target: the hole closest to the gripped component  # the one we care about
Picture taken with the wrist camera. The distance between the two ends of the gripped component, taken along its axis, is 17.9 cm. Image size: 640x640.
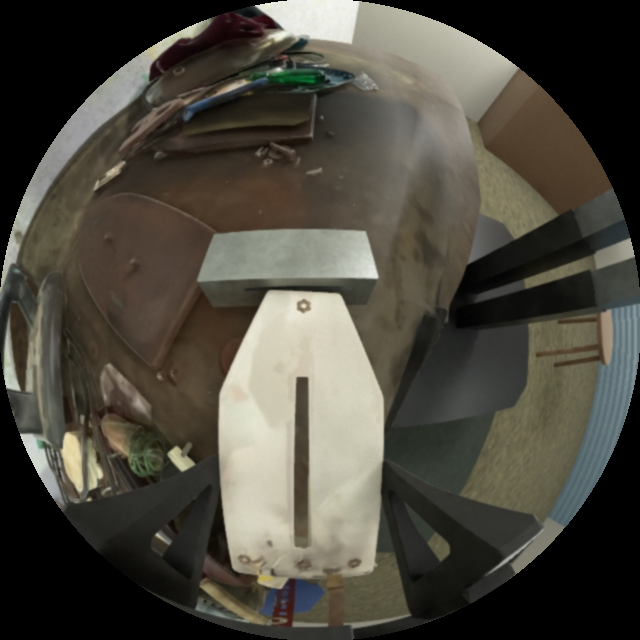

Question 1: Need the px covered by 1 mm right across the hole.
1.9
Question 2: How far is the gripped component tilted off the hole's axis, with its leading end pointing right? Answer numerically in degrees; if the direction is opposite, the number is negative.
2
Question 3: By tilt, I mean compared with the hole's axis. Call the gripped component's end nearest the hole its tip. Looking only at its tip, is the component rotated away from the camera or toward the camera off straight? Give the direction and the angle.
Toward the camera, 7°
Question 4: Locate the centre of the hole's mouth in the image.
(298, 287)
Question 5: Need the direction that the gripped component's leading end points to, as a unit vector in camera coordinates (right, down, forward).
[-0.01, -0.93, 0.37]
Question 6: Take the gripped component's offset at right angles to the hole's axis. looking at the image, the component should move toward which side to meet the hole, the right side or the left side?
the left side
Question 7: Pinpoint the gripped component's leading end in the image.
(302, 290)
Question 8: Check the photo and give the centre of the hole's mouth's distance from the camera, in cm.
12.0 cm
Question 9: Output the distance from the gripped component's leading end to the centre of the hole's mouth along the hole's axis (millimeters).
2 mm
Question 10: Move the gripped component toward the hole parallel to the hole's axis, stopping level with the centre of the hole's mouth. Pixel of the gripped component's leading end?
(302, 288)
